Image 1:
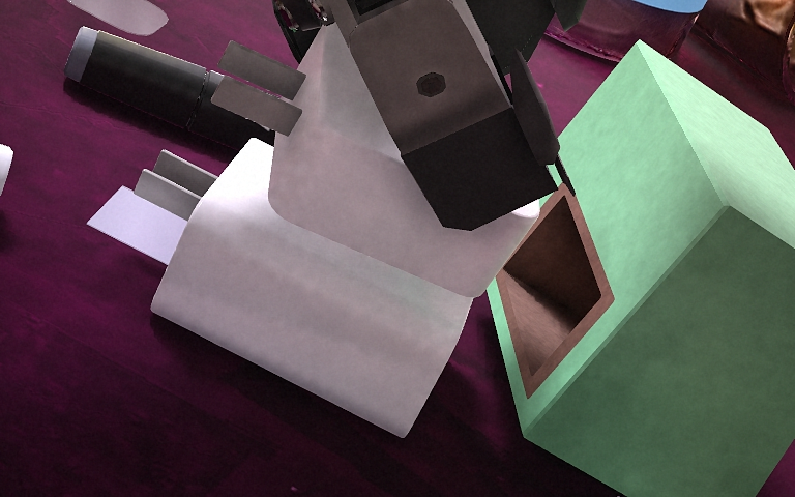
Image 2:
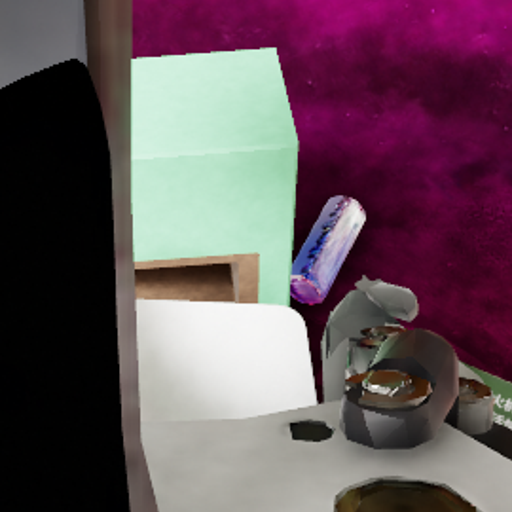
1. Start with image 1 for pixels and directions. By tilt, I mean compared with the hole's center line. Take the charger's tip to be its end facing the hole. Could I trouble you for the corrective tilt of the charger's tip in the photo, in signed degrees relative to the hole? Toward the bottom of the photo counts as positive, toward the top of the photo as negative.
+8°

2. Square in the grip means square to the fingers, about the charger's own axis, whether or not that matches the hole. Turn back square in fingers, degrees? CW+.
-11°

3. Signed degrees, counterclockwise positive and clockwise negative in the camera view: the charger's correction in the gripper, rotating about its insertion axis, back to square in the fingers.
11°

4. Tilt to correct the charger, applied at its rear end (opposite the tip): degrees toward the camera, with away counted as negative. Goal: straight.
4°

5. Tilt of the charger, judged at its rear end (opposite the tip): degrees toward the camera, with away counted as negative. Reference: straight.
-4°

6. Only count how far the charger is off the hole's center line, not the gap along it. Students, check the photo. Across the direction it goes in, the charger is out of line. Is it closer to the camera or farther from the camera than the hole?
Closer

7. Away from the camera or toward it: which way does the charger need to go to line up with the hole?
away

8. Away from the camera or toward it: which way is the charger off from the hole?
toward

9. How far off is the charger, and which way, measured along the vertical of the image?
9.9 mm toward the top

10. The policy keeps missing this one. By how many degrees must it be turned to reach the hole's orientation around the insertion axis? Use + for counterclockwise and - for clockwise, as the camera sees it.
10°

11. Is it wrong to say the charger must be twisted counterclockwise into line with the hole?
No
